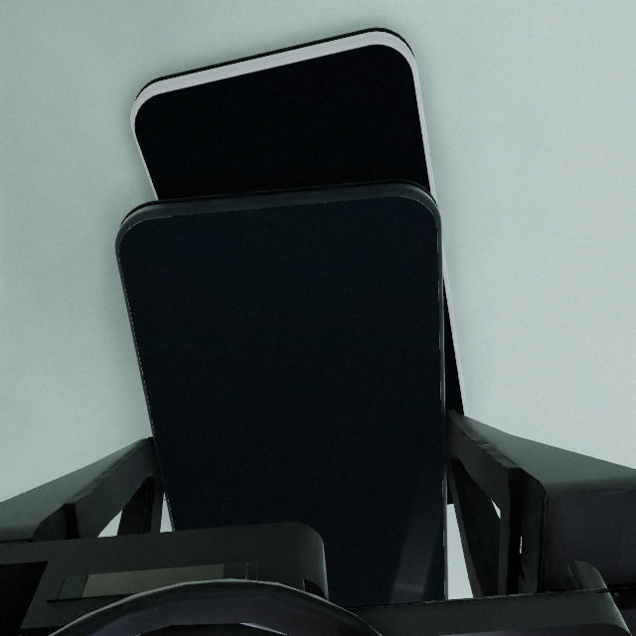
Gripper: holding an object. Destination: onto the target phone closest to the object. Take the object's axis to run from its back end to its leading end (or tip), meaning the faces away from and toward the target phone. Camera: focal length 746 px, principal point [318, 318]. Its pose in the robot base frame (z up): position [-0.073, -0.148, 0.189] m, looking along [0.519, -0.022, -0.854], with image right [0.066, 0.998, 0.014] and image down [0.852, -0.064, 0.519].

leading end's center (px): [302, 449]
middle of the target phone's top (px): [329, 334]
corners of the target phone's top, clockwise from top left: [121, 101], [409, 34], [478, 500], [275, 534]
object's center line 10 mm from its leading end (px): [303, 469]
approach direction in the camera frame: [-0.01, -0.52, 0.85]
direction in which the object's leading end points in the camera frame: [-0.03, -0.40, 0.91]
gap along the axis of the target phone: 14.1 mm
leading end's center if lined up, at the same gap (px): [330, 362]
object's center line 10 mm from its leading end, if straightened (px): [302, 473]
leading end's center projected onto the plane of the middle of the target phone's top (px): [303, 418]

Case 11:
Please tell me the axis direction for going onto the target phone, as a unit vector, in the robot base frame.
[0.00, 0.00, -1.00]

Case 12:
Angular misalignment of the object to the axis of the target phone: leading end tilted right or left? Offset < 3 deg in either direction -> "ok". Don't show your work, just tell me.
ok

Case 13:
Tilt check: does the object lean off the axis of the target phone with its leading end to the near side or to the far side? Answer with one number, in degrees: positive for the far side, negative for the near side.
7.5

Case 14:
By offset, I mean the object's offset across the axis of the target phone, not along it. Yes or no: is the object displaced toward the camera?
No

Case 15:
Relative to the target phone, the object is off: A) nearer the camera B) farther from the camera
B

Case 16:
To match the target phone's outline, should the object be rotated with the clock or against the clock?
against

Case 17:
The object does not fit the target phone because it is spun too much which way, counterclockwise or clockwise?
clockwise

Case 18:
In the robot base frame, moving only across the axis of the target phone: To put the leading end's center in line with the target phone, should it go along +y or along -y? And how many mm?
+y, 9.7 mm

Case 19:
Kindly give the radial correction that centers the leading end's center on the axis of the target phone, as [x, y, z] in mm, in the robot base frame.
[-29.6, 9.7, 0.0]

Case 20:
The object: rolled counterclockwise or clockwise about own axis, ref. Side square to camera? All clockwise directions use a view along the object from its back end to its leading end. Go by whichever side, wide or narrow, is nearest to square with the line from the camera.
counterclockwise
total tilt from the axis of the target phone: 7.5 deg
